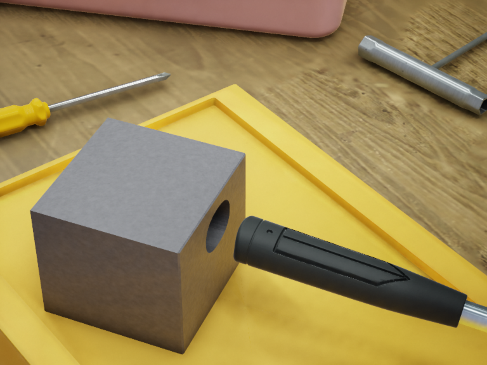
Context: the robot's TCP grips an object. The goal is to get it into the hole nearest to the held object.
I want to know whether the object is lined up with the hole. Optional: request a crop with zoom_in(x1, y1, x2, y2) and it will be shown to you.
zoom_in(140, 60, 400, 320)
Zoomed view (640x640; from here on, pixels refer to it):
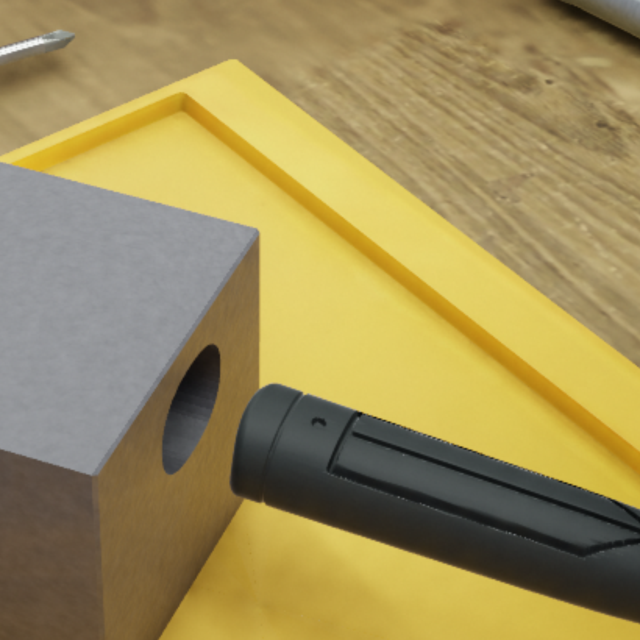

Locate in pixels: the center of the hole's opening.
[191, 409]

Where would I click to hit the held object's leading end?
[242, 434]

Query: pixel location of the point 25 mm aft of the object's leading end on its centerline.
[404, 489]

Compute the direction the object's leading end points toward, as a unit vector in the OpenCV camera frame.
[-0.93, -0.31, 0.21]

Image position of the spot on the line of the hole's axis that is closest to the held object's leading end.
[246, 424]

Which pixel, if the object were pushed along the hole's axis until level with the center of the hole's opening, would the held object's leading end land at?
[187, 418]

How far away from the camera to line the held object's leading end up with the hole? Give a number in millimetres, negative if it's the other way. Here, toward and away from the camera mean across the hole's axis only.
0.6

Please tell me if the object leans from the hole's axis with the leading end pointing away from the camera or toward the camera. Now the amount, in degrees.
6° toward

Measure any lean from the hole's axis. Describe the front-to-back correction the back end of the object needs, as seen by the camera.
Leaning toward the camera
